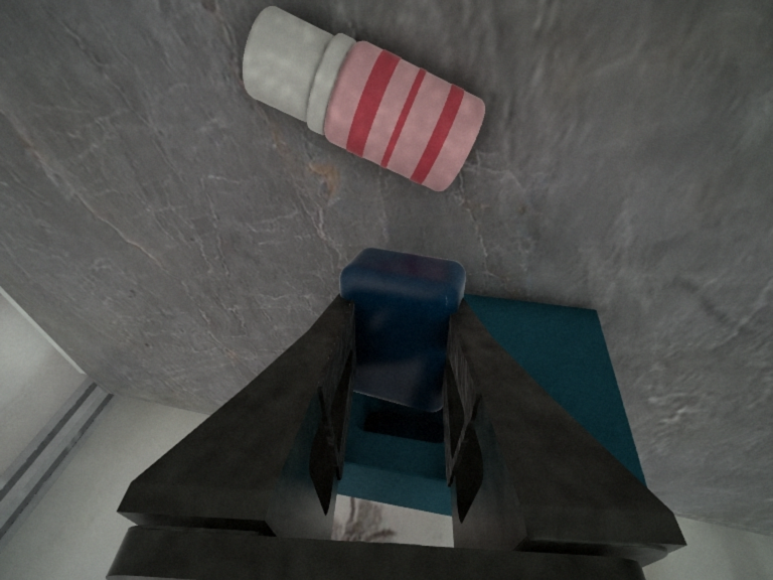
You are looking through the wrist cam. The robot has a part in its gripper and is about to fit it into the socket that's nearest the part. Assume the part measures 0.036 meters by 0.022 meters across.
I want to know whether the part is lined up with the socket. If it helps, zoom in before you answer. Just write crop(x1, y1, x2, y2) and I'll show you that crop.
crop(270, 160, 580, 470)
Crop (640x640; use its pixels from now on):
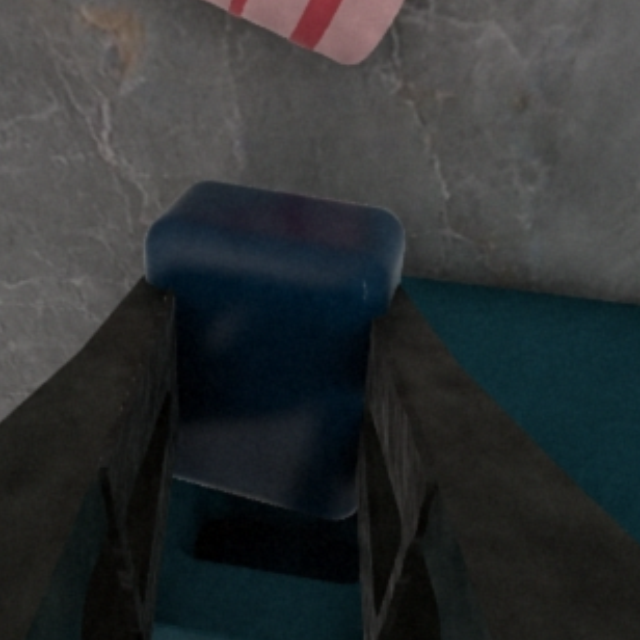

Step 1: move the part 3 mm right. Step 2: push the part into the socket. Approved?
Not yet. Swing the part's back end 14 degrees closer to the camera, pivoting on its leading end. Roll it 9 degrees counterclockwise, as seen from its back end. Then make that move, and guide it straight in.

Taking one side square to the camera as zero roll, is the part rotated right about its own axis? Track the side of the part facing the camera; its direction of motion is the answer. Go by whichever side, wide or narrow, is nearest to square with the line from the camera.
no

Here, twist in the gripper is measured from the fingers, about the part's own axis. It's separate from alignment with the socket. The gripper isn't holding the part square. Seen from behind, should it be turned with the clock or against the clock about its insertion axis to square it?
It should be turned against the clock.

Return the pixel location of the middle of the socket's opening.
(277, 513)

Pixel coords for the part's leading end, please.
(266, 465)

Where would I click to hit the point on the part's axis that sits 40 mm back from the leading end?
(274, 270)

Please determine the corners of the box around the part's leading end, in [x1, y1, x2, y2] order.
[157, 409, 370, 531]

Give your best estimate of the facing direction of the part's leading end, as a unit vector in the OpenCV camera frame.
[-0.01, 0.86, 0.51]

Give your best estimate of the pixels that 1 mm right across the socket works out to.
5.2

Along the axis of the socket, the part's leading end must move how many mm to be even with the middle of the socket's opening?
17 mm

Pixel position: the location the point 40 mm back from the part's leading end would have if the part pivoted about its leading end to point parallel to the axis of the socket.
(273, 313)

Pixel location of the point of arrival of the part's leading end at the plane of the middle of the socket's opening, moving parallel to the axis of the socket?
(264, 513)
